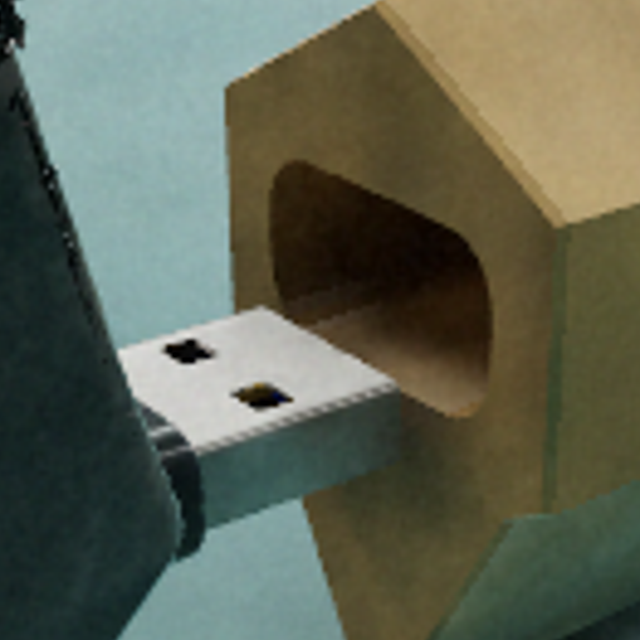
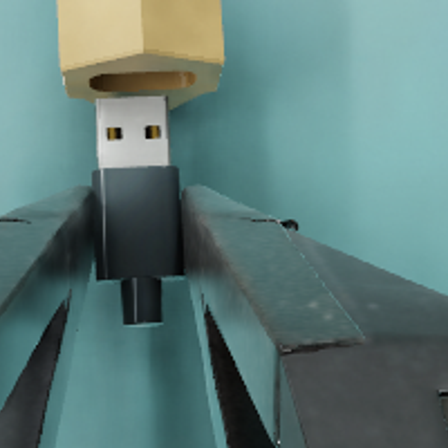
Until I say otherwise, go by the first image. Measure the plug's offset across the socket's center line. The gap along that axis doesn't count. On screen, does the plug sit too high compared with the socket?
No
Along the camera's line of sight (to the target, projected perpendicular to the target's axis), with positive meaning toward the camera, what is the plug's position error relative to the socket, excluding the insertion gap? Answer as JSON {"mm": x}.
{"mm": -4.4}
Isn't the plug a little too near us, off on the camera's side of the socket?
No
